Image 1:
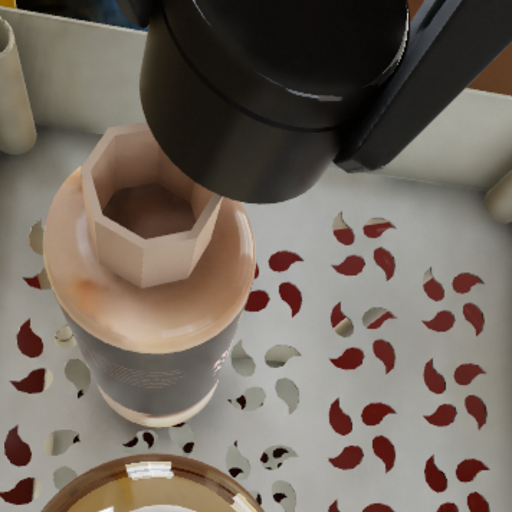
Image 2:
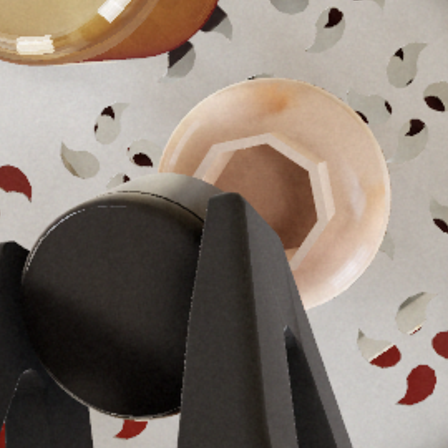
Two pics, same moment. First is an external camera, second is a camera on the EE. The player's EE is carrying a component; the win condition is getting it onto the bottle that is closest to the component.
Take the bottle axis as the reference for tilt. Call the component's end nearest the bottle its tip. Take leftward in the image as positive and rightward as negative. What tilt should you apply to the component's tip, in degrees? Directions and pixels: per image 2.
7.2°
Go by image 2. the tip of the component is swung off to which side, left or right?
right
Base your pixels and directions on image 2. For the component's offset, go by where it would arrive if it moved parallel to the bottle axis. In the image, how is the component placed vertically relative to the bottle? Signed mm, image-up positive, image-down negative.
-7 mm
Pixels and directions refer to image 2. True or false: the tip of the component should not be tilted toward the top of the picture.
True
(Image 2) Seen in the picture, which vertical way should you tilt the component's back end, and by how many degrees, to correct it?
Up, 6.5°
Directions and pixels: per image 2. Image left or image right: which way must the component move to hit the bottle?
Image right
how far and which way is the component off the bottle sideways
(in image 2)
8 mm left
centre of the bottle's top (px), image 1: (152, 182)
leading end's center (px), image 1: (242, 107)
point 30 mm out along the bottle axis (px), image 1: (163, 25)
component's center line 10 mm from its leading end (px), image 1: (273, 49)
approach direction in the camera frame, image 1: [-0.17, 0.19, 0.97]
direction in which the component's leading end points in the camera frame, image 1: [-0.33, 0.19, 0.92]
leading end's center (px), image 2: (172, 272)
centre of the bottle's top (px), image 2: (254, 207)
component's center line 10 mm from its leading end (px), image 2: (144, 295)
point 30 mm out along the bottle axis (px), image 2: (219, 233)
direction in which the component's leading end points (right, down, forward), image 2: [0.32, -0.24, 0.92]
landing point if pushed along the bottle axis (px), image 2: (200, 252)
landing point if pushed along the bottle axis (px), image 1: (221, 188)
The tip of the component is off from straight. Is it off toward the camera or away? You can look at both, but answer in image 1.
toward
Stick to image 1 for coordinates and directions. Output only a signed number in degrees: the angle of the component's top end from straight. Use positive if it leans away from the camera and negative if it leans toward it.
1.7
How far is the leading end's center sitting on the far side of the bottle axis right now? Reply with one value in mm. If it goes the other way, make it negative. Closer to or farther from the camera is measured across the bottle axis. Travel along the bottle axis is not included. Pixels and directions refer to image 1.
+1
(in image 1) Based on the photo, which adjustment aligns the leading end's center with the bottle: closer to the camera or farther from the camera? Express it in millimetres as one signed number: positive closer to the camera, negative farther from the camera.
+1
